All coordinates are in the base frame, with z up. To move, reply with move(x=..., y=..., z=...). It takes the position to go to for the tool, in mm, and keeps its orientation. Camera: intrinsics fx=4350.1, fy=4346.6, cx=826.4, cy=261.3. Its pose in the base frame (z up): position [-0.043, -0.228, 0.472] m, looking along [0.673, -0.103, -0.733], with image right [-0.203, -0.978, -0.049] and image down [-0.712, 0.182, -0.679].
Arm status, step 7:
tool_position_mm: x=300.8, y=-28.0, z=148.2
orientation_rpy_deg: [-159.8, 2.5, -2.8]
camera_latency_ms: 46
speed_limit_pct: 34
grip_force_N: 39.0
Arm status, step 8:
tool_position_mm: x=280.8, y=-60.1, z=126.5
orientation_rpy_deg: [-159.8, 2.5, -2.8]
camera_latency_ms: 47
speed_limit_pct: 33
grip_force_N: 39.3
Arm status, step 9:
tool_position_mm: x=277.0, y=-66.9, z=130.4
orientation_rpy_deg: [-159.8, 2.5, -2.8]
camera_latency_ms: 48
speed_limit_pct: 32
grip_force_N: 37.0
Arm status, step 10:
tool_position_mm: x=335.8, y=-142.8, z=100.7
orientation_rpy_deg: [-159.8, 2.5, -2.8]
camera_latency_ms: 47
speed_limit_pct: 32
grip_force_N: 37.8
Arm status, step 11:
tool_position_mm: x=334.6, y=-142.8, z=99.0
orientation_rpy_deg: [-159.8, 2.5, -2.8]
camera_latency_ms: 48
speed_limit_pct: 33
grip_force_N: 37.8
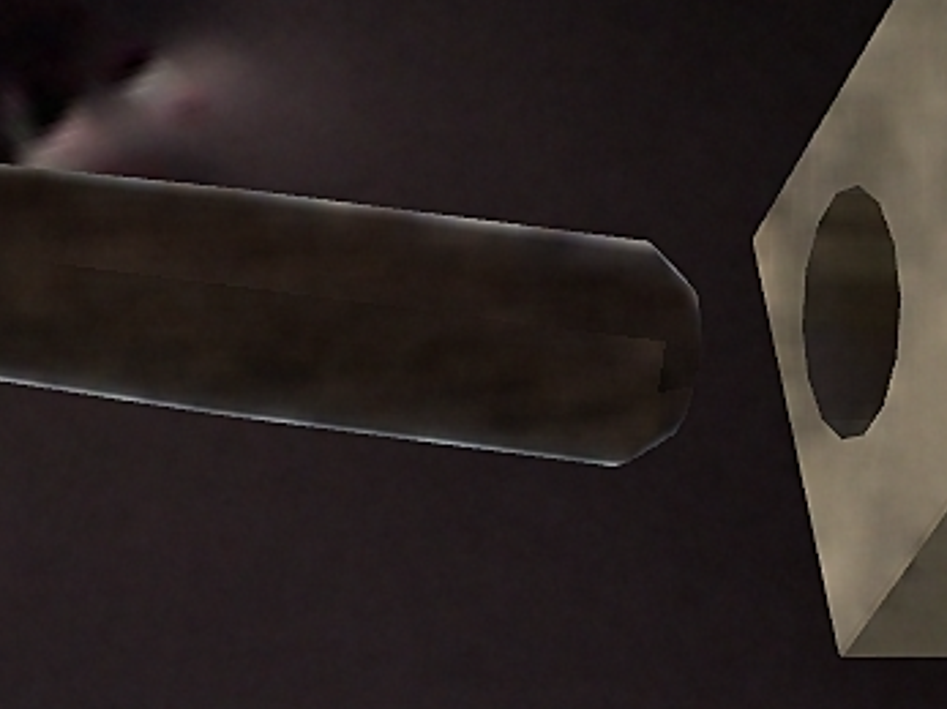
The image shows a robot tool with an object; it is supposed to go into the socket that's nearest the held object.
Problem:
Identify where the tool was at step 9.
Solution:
x=277.0, y=-66.9, z=130.4
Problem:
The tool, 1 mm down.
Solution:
move(x=334.6, y=-142.8, z=98.0)
